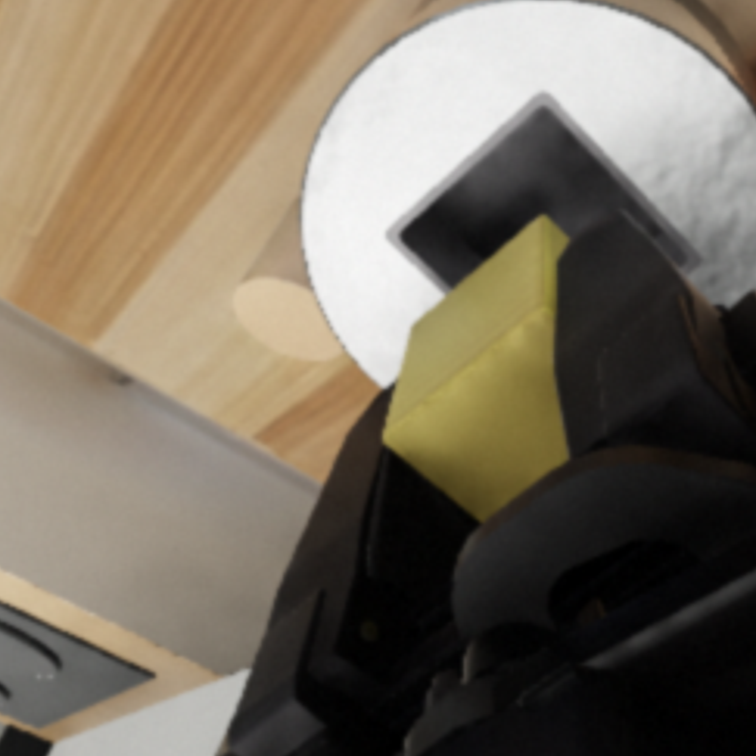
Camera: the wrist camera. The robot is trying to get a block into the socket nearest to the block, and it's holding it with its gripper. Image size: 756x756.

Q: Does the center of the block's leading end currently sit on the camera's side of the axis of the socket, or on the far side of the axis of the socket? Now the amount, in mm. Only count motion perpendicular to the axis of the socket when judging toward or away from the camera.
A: Far side, 12.8 mm
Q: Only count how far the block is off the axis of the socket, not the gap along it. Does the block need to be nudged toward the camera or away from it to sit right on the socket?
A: Toward it
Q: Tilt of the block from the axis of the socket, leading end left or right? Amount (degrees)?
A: Left, 3°
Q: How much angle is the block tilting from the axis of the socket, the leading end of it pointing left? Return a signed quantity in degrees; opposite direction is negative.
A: 3
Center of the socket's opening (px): (542, 247)
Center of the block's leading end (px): (542, 332)
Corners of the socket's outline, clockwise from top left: (395, 235), (543, 102), (691, 259), (541, 375)
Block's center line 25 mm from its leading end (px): (542, 433)
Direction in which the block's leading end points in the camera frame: [0.00, -0.41, 0.91]
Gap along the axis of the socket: 2.5 mm
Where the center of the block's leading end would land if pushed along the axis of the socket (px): (543, 324)
